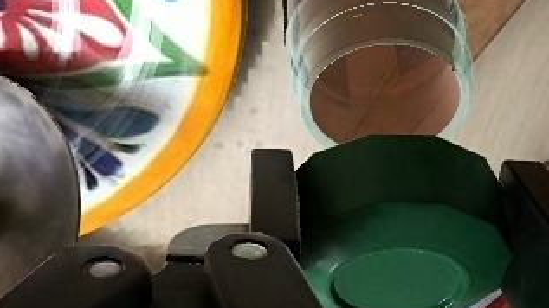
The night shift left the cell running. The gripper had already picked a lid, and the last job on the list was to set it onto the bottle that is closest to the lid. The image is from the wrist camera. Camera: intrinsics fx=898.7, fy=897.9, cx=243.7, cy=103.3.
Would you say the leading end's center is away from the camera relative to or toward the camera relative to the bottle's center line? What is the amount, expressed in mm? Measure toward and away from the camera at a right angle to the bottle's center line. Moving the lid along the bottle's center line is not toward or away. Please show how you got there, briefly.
Leading end at (387, 204), bottle at (384, 104)
Gap along the axis ≈ 25.2 mm
Pushed straight on, it lands at (377, 111)
Its miss has a component of 5.9 px away from the camera
Scale that way ≈ 3.58 px/mm
Offset = 5.9 / 3.58 = 1.6 mm
Final answer: away, 1.6 mm

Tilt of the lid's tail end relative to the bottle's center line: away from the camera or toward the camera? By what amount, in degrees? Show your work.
If it were straight, the lid would be seen about 49° from end-on
It's seen about 54° from end-on
Its tail end leans 54 - 49 = 5° away from the camera, so its leading end points toward the camera
Final answer: away, 5 deg

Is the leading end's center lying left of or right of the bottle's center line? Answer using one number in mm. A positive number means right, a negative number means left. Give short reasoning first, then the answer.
Leading end at (387, 204), bottle at (384, 104)
Gap along the axis ≈ 25.2 mm
Pushed straight on, it lands at (377, 111)
Its miss has a component of 8.7 px left
Scale that way ≈ 4.95 px/mm
Offset = 8.7 / 4.95 = 1.8 mm
Final answer: -1.8

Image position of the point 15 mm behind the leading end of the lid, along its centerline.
(395, 274)

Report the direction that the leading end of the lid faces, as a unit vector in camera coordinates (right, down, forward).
[0.02, -0.74, 0.67]
